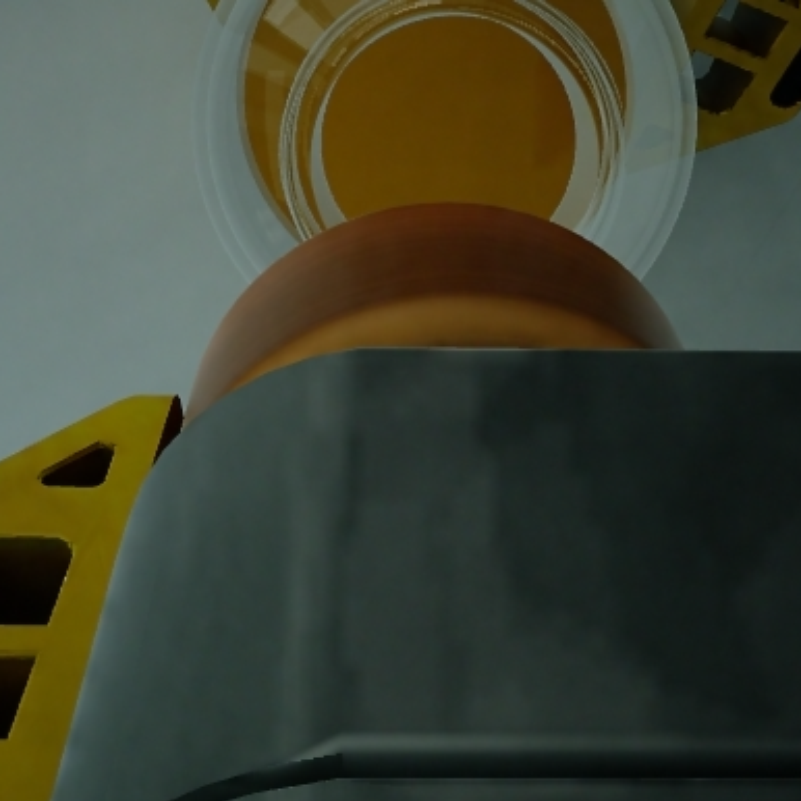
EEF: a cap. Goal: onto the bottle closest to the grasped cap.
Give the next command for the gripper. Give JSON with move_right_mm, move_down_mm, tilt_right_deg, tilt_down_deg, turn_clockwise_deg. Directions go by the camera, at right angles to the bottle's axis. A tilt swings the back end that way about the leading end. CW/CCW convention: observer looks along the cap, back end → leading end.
{"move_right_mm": 1.6, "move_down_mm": -24.8, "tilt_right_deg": -1, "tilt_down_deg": -9, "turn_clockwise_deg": 0}
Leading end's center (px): (443, 441)
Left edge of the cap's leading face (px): (189, 445)
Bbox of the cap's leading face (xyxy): [189, 198, 693, 649]
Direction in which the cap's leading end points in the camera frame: [-0.04, -0.44, 0.90]
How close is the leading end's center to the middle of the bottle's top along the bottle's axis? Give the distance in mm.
Hard to tell from nearly end-on: roughly 13 to 28 mm. A look from the side would settle it.
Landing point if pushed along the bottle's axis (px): (439, 397)
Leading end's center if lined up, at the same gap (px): (461, 186)
